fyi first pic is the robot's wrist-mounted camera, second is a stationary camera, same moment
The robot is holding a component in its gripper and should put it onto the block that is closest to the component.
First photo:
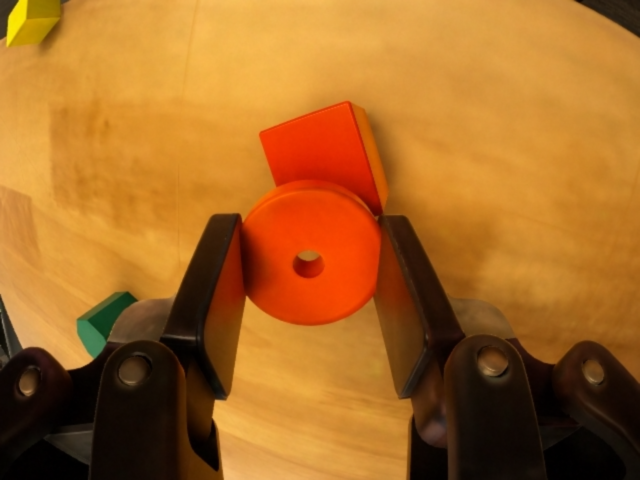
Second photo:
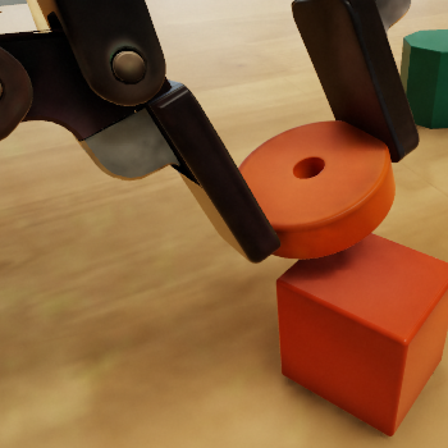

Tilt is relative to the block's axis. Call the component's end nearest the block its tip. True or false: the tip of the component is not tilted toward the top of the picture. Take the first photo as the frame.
False
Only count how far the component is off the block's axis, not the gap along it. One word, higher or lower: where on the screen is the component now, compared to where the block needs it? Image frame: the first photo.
lower
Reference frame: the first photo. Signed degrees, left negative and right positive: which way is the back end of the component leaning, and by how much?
+17°
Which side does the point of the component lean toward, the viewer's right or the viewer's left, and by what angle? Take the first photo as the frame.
The viewer's left, 17°
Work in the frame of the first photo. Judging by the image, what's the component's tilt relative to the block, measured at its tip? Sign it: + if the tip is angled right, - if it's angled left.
-17°
